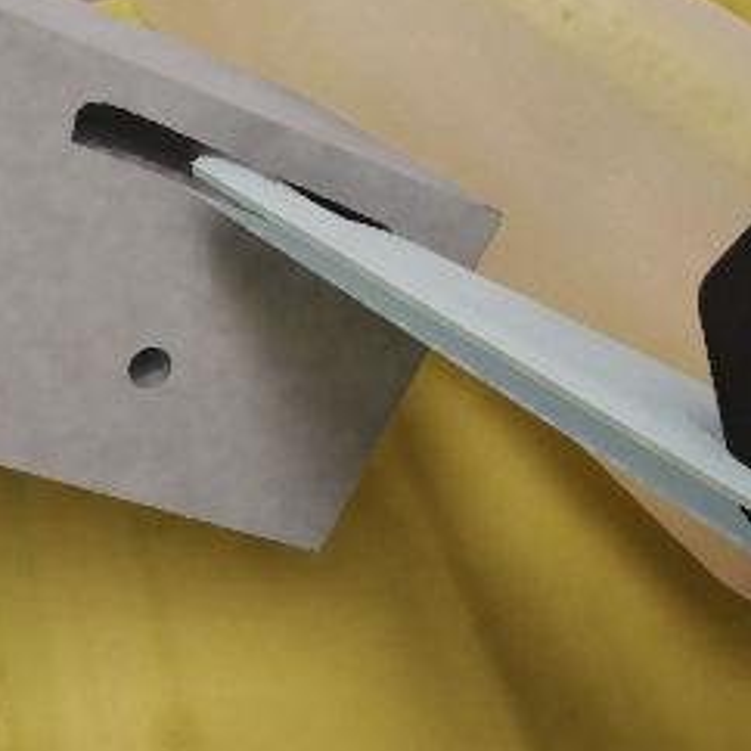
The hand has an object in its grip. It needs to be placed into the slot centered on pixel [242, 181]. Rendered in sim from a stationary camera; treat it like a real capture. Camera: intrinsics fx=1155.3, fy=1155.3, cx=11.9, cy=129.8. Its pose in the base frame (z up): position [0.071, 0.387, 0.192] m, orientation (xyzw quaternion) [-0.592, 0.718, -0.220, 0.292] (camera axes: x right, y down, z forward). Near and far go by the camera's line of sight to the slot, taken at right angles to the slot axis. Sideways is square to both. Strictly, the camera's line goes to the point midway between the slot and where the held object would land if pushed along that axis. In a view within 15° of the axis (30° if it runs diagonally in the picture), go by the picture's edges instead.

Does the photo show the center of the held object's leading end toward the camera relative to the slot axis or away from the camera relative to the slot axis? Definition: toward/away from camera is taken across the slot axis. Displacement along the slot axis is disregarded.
Away

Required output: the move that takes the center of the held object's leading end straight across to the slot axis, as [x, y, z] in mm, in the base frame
[1.6, 9.0, 6.6]

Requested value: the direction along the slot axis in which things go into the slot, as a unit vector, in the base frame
[0.87, 0.18, -0.45]

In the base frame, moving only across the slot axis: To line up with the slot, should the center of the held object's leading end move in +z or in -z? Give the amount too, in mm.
6.6 mm +z

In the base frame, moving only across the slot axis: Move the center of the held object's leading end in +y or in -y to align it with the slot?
+y

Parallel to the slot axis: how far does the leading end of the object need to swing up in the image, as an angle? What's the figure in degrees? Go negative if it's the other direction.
5
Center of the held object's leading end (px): (344, 227)
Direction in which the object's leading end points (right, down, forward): [-0.25, -0.20, 0.95]
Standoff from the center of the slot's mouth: 5.2 mm
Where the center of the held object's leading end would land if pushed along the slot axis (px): (322, 211)
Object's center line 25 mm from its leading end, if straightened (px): (473, 327)
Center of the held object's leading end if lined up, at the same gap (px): (261, 197)
